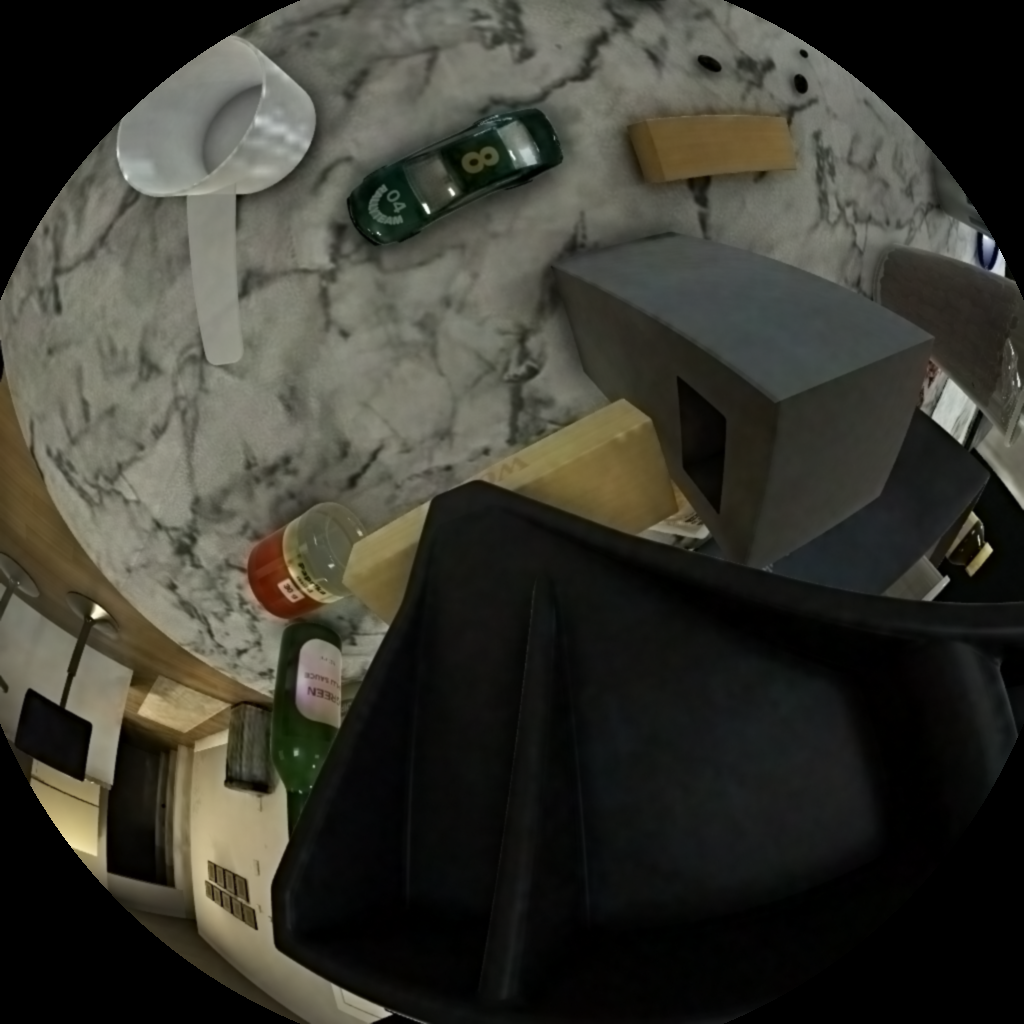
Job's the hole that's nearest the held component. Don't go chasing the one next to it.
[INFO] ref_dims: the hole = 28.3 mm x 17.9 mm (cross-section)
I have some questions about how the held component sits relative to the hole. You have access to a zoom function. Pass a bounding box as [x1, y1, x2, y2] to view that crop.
[300, 130, 910, 740]
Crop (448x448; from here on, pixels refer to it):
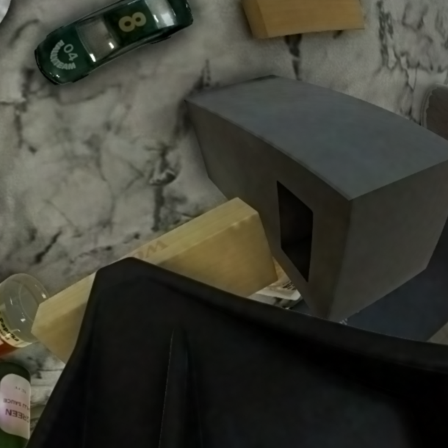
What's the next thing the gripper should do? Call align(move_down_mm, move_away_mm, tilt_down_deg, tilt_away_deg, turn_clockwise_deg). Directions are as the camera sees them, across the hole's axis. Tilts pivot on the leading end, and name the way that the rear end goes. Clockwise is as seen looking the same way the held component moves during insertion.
align(2.6, -3.7, -5, -3, 13)
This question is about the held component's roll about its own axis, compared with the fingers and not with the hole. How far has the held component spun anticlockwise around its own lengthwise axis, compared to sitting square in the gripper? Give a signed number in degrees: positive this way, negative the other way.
12
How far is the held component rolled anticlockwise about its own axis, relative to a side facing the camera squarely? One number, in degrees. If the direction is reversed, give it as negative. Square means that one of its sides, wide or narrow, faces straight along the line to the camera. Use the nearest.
-34
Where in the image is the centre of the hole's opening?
[294, 233]
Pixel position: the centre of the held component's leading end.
[259, 238]
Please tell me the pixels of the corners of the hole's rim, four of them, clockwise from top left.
[276, 179], [313, 211], [307, 283], [281, 248]
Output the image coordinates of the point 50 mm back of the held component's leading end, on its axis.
[116, 311]
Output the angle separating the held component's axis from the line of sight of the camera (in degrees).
76°
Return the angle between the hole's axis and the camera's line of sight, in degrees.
66°
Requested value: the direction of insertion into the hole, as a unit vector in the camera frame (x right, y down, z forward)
[0.92, -0.38, -0.11]
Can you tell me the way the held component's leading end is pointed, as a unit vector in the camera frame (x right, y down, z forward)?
[0.88, -0.45, -0.15]
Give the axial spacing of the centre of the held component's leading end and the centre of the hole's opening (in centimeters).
1.0 cm
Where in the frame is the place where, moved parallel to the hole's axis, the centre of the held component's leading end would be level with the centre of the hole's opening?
[286, 227]
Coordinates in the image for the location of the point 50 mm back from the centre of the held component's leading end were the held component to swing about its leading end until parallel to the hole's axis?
[108, 300]
